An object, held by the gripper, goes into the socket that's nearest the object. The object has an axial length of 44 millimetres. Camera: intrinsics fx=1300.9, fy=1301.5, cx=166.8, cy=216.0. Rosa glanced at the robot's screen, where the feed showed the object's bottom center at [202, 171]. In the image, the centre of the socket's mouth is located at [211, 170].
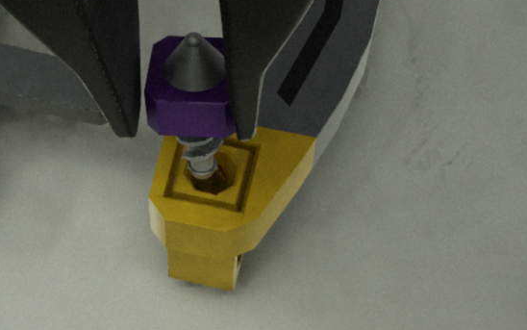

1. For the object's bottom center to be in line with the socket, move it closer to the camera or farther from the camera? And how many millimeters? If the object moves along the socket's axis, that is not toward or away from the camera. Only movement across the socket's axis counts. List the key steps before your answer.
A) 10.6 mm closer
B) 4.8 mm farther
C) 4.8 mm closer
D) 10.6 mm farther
Bottom at [202, 171], socket at [211, 170]
Gap along the axis ≈ 7.3 mm
Pushed straight in, it lands at [202, 186]
Its miss has a component of 16.8 px closer to the camera
Scale that way ≈ 3.52 px/mm
Offset = 16.8 / 3.52 = 4.8 mm
Answer: B
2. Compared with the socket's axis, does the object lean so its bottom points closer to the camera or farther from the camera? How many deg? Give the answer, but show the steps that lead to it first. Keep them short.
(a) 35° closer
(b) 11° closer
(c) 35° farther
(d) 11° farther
Bottom at [202, 171]
30 mm back along its center line: [196, 82]
If it were straight, that would be at [203, 102]
The difference has a component of 22.3 px farther from the camera
At about 3.78 px/mm, that's 22.3 / 3.78 = 5.9 mm
Its tail end leans asin(5.9 / 30) = 11° that way, so its bottom points closer to the camera
Answer: b
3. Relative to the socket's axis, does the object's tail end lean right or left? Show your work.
Bottom at [202, 171]
30 mm back along its center line: [196, 82]
If it were straight, that would be at [203, 102]
The difference has a component of 6.8 px left
At about 4.52 px/mm, that's 6.8 / 4.52 = 1.5 mm
Its tail end leans asin(1.5 / 30) = 3° that way, so its bottom points right
Answer: Left
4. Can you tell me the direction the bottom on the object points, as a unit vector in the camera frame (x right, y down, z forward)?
[0.07, 0.64, 0.77]
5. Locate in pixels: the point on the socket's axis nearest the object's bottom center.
[212, 155]
